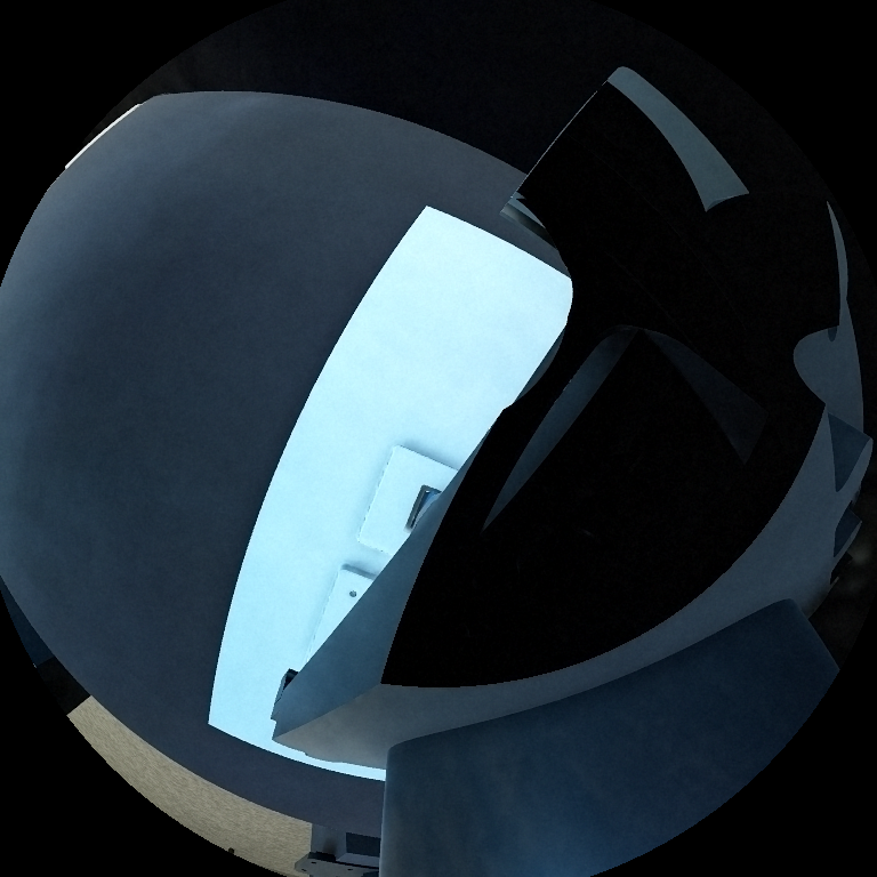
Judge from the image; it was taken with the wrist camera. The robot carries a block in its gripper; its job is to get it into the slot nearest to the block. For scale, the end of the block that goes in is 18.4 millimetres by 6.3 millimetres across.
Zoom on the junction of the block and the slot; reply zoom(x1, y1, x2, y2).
zoom(350, 450, 470, 570)
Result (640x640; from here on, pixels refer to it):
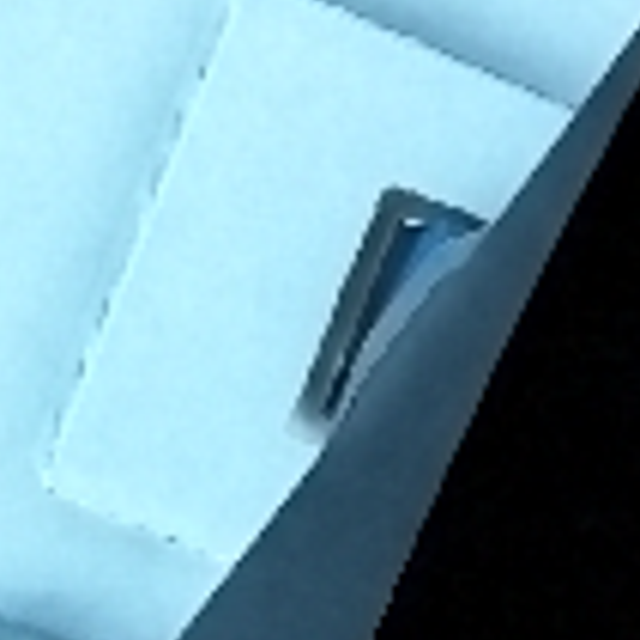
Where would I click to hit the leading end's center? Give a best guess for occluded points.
(405, 335)
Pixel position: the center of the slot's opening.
(397, 331)
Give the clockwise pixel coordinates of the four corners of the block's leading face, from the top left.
(419, 227), (480, 256), (391, 441), (329, 413)
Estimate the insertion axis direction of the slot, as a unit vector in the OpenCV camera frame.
[-0.21, 0.12, 0.97]
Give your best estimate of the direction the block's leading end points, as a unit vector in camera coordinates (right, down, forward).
[-0.27, 0.05, 0.96]
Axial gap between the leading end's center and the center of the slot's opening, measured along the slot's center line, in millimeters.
Hard to tell when looking along the axis: probably 0 to 8 mm. A side view would settle it.
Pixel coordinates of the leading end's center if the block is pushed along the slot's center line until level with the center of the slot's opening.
(402, 333)
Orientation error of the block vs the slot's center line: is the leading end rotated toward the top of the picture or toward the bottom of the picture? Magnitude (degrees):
Can't tell exactly from this view: probably between 22° up and 13° down. I'd look again from closer, or from another side.
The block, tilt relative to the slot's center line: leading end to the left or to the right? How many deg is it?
Unclear from this view: probably between 24° left and 11° right. A closer look or another angle would help.
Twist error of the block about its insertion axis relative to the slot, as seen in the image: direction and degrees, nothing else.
clockwise 3°
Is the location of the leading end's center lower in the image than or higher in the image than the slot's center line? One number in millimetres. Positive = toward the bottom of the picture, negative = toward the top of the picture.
0.2
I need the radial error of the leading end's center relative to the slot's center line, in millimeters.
0.5
